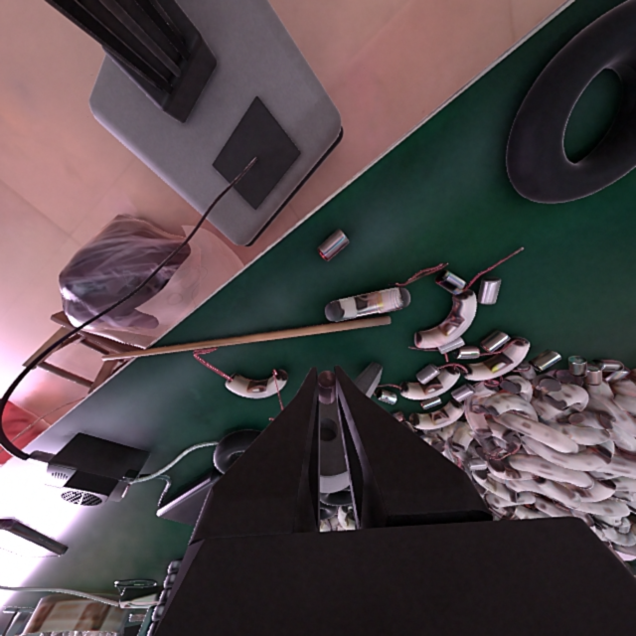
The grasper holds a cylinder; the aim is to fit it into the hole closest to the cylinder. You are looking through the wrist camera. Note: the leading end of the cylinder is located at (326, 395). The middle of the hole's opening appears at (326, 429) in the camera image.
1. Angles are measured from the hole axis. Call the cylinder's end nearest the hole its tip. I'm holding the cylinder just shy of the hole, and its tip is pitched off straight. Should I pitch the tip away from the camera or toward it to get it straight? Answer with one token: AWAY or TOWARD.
TOWARD
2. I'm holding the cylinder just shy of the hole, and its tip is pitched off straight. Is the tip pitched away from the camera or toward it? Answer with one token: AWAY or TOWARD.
AWAY
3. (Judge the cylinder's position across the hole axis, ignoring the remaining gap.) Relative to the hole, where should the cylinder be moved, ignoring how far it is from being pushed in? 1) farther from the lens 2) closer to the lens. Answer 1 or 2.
2
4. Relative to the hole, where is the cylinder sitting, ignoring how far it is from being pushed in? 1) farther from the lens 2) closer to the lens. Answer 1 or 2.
1
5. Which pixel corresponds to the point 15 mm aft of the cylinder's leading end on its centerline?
(327, 382)
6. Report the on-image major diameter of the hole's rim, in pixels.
24 px
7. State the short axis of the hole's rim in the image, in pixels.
23 px
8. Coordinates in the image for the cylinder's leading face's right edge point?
(335, 396)
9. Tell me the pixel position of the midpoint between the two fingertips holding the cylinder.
(326, 374)
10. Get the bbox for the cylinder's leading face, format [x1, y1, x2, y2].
[317, 387, 335, 404]
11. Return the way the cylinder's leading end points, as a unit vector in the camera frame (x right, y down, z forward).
[0.00, 0.77, 0.64]
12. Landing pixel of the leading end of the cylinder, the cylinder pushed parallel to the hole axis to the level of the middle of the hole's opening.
(325, 421)
